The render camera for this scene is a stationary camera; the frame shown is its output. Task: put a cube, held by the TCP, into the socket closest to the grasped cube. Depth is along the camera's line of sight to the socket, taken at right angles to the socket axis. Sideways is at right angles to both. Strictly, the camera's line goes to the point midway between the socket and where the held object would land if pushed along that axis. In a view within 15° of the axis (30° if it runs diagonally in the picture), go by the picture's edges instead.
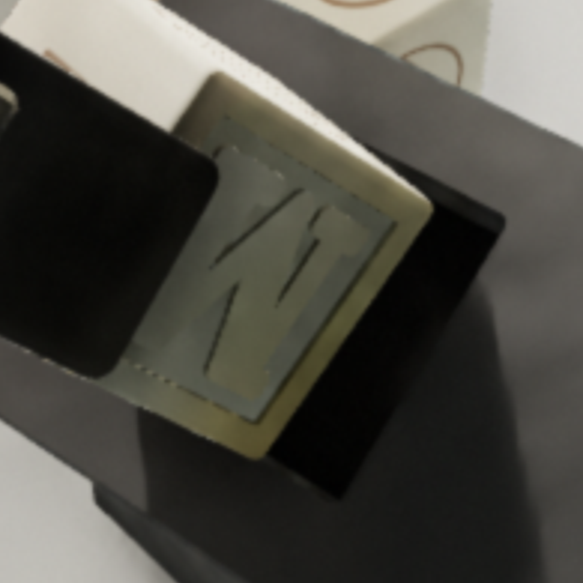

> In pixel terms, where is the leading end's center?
(270, 267)
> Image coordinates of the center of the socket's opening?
(312, 299)
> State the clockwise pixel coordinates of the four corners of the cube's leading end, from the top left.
(278, 80), (441, 208), (262, 466), (111, 321)
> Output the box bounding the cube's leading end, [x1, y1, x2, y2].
[111, 80, 441, 466]
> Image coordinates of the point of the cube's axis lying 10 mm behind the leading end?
(198, 226)
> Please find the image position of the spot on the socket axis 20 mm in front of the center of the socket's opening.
(182, 216)
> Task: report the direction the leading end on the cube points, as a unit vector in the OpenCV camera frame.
[0.53, 0.31, 0.79]
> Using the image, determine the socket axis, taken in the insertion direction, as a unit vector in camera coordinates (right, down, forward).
[0.44, 0.31, 0.84]
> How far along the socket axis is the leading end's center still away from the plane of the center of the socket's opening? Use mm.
3.1 mm
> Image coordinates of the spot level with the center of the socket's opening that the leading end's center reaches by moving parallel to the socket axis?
(289, 279)
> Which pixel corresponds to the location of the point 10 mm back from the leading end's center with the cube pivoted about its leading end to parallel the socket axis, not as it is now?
(206, 226)
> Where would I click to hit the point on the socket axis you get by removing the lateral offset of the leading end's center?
(294, 287)
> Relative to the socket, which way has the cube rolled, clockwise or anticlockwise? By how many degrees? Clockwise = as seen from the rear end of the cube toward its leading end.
Clockwise, 8 degrees
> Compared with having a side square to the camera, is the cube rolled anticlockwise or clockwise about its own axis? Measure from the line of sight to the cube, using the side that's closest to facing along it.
Clockwise
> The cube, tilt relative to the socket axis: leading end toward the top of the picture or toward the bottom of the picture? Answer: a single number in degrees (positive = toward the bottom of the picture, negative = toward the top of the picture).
-2
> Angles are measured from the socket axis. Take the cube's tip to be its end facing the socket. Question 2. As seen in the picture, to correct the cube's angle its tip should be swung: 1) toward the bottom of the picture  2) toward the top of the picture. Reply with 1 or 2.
1
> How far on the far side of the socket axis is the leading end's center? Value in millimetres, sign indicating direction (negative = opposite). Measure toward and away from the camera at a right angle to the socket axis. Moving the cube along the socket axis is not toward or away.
4.1
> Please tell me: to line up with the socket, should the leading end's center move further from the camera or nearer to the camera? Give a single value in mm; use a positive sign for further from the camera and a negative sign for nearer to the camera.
-4.1
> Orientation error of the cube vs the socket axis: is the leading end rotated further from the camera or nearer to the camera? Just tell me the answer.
Nearer
